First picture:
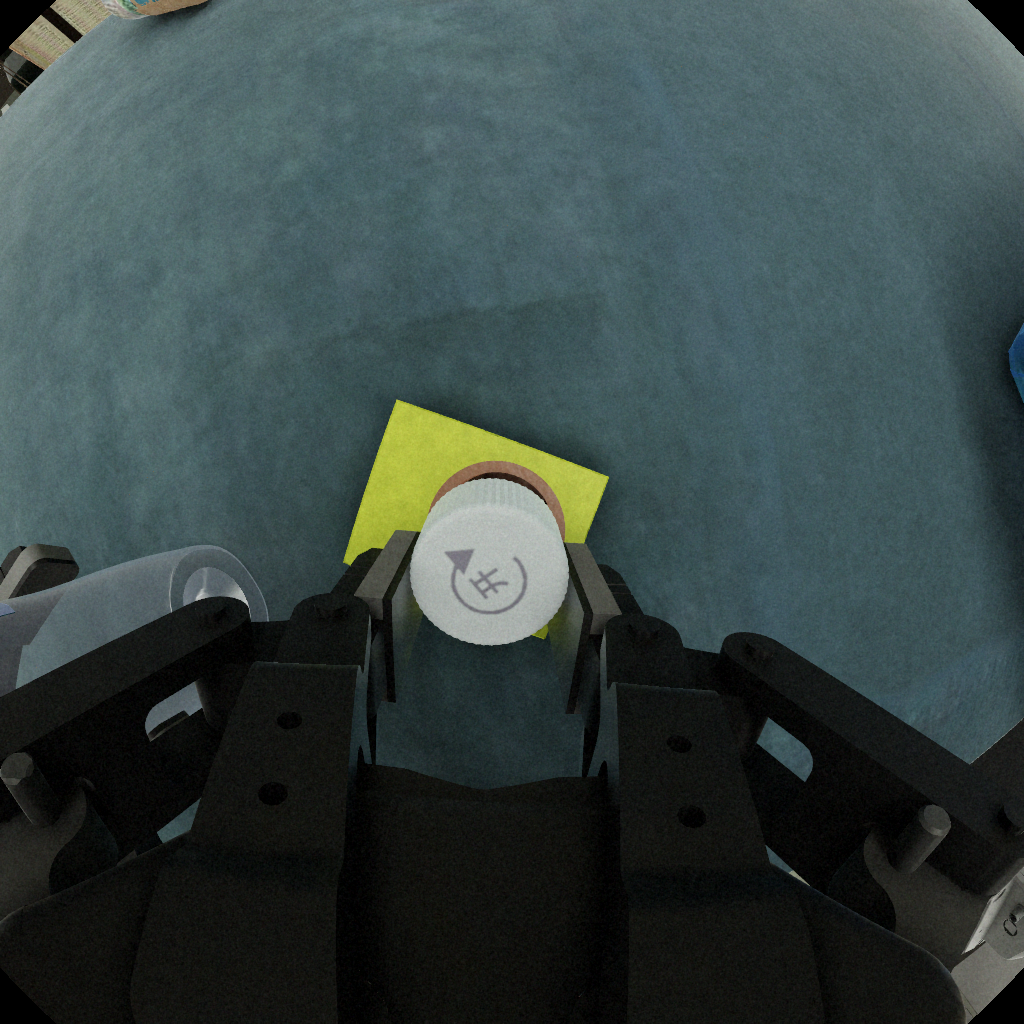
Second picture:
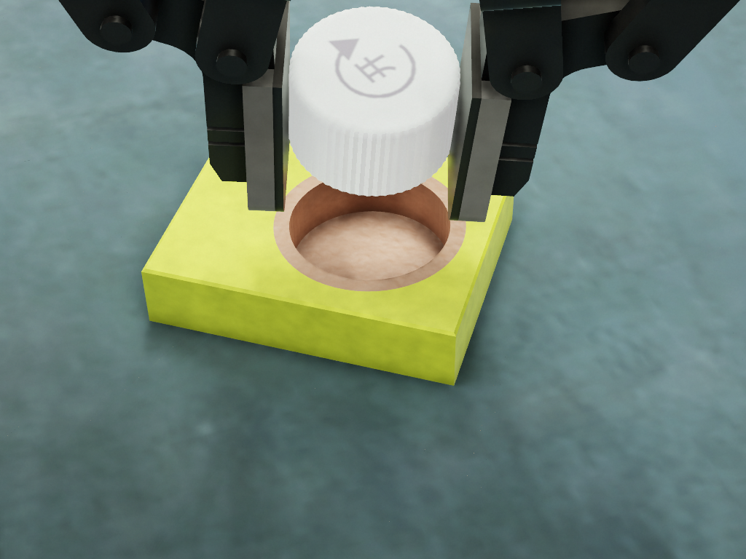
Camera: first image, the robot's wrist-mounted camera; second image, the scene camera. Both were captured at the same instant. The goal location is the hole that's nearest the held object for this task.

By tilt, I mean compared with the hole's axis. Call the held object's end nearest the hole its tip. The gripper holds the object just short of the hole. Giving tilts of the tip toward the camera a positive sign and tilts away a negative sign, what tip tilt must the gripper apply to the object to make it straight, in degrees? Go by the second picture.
+13°
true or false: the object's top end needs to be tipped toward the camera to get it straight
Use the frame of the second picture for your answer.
false
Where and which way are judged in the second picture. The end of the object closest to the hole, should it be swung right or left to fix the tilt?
It should be swung right.
